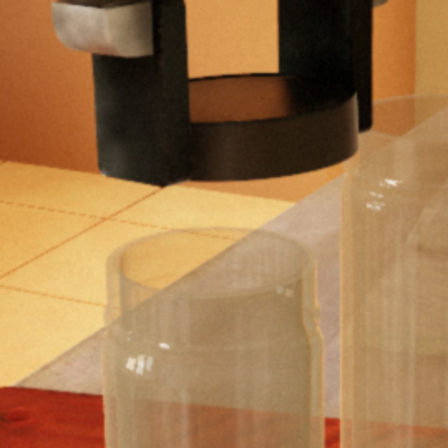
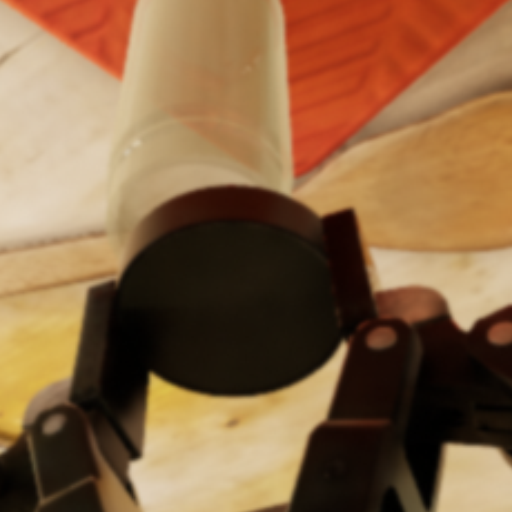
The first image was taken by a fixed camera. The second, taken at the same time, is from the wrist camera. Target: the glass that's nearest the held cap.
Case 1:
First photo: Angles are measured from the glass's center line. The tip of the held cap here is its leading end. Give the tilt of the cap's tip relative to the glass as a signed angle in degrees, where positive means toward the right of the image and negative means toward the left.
+2°
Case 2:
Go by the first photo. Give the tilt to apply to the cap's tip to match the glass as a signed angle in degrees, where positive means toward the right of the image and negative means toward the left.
-2°
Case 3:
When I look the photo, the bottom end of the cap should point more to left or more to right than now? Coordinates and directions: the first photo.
left
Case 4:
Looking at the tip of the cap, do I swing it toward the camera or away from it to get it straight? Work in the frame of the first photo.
Away
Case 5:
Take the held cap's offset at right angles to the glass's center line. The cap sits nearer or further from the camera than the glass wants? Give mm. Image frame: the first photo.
Further, 7 mm.
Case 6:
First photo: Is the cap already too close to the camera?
No
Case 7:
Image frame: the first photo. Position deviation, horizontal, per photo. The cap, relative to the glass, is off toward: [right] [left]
Right
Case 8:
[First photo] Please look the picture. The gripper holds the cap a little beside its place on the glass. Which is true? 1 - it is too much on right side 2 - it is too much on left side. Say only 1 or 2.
1
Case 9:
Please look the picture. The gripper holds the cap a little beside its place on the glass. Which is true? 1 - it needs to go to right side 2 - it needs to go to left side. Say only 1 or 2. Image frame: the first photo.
2
